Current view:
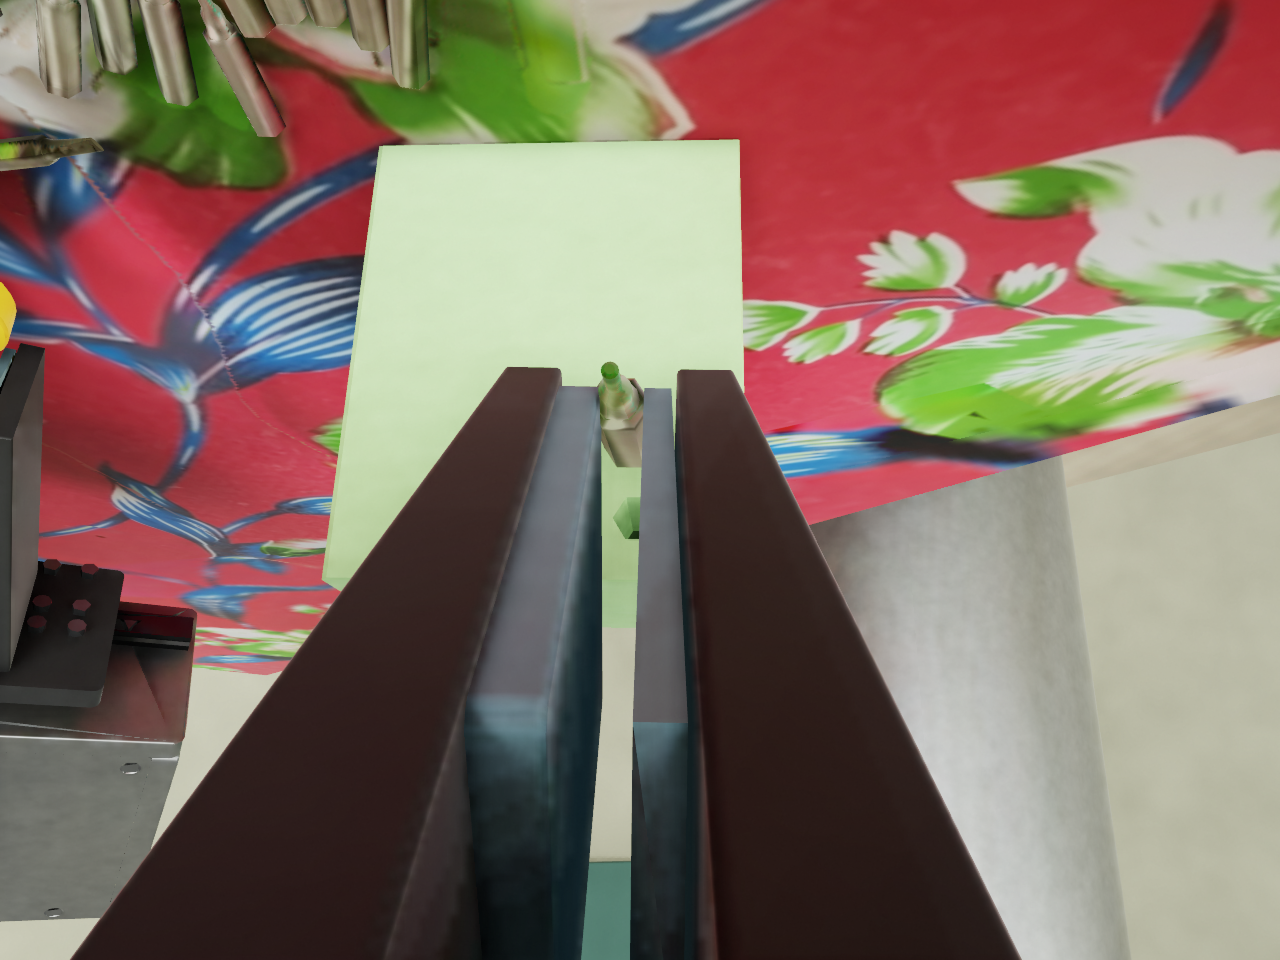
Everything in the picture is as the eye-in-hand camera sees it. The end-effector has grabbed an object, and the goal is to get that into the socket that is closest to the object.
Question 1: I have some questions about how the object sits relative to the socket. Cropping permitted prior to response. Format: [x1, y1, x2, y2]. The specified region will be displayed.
[370, 190, 860, 680]
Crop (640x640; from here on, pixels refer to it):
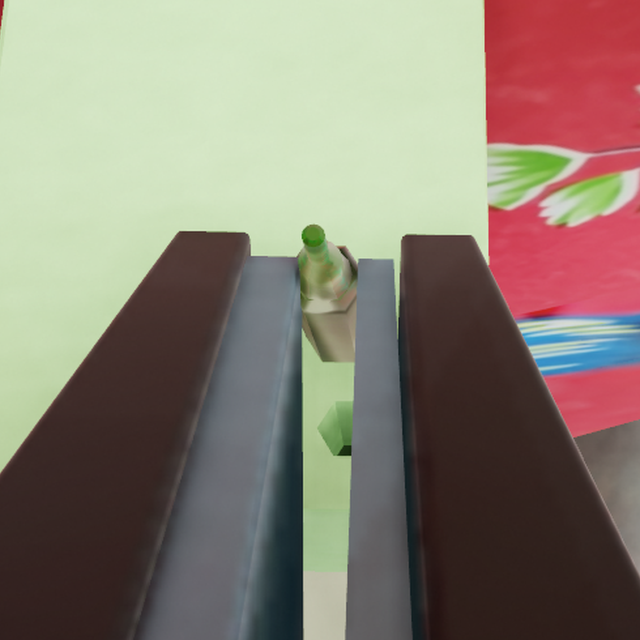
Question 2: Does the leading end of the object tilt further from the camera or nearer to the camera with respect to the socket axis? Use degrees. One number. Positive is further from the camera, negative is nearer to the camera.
9.2
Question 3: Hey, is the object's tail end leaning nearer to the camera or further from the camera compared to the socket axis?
Nearer
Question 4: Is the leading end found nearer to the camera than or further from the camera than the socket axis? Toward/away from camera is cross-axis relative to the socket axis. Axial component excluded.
Nearer
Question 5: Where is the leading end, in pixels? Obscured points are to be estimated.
[340, 337]
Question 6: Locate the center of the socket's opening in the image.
[351, 428]
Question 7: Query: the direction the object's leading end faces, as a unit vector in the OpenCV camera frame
[0.04, 0.17, 0.98]
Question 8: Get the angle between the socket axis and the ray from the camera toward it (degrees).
17.1°
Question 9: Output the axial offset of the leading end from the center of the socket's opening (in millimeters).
30 mm
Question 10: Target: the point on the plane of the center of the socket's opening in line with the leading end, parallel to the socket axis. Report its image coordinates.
[359, 455]
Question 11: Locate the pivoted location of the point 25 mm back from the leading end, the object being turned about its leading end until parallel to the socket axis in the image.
[310, 157]
